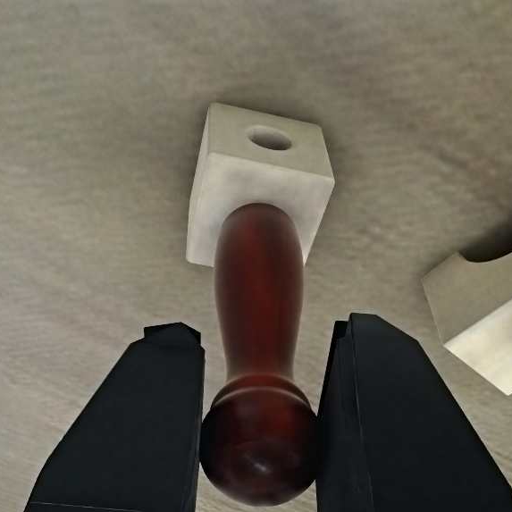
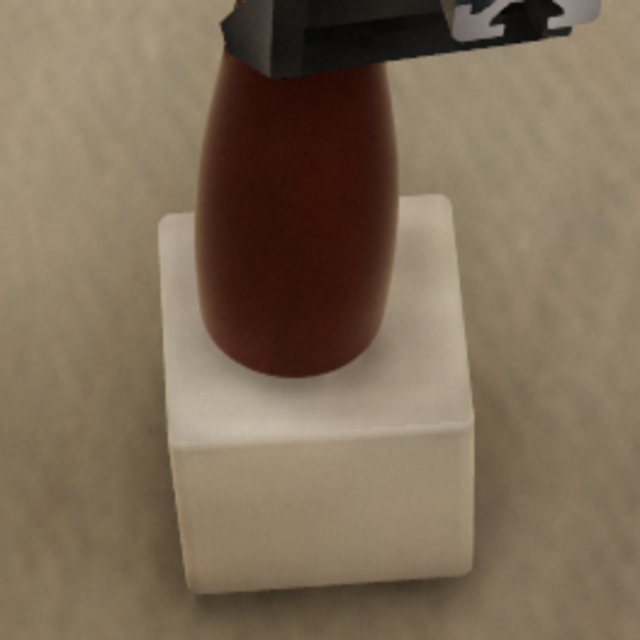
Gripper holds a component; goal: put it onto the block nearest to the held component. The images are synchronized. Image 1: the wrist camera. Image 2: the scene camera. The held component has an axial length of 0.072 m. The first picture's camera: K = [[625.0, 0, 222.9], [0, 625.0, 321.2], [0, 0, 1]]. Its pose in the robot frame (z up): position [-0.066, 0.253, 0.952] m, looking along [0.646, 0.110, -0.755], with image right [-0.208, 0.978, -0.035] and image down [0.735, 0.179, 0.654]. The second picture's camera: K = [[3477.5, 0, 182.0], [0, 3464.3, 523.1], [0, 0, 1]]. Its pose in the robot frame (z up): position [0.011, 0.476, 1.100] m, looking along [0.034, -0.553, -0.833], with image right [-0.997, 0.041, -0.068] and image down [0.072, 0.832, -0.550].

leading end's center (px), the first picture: x=258, y=236
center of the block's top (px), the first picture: x=256, y=225
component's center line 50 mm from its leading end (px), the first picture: x=260, y=383
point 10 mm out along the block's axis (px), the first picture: x=256, y=249
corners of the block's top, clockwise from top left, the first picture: x=208, y=154, x=337, y=181, x=298, y=285, x=184, y=264
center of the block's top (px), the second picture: x=311, y=311
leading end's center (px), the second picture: x=291, y=309
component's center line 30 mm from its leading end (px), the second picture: x=301, y=102
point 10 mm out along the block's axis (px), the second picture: x=308, y=248
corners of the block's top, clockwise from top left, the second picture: x=156, y=208, x=450, y=186, x=475, y=419, x=167, y=442
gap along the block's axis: 1.7 mm
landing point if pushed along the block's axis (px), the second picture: x=292, y=319
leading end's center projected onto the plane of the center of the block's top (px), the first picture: x=257, y=232
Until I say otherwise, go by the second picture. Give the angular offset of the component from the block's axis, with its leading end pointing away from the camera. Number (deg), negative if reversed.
-1.1
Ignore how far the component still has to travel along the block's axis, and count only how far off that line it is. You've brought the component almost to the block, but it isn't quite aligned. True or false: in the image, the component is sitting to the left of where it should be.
True
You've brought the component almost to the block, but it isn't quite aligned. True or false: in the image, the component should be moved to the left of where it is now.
False
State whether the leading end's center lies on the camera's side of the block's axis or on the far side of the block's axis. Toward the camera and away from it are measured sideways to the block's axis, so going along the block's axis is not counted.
camera's side
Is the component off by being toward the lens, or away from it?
Toward the lens, 0.8 mm.
